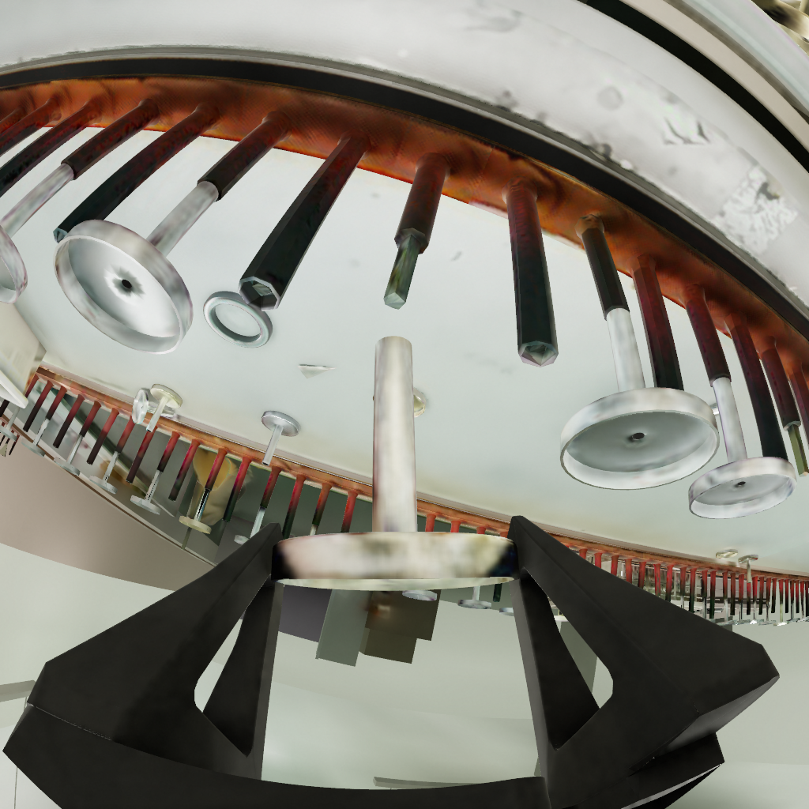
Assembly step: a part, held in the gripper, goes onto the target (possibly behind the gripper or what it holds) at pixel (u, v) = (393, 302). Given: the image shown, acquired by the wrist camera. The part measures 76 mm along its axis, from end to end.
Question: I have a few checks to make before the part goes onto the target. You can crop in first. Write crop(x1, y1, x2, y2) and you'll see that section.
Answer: crop(290, 210, 530, 450)
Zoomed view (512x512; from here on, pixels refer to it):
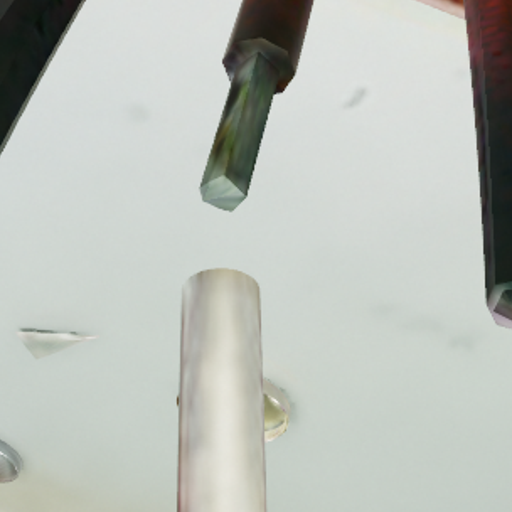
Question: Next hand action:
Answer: Swing the part's rear end 13° to the left, pivoting on its leading end. Shift the part 4.6 mm to the left and 7.4 mm further from the camera. Then guide it straight on.
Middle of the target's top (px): (221, 196)
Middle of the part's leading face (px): (220, 291)
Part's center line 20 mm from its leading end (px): (221, 403)
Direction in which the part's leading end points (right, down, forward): [-0.02, -0.88, 0.47]
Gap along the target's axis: 27.3 mm
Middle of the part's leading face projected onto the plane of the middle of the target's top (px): (254, 176)
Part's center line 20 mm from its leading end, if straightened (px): (190, 396)
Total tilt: 13°
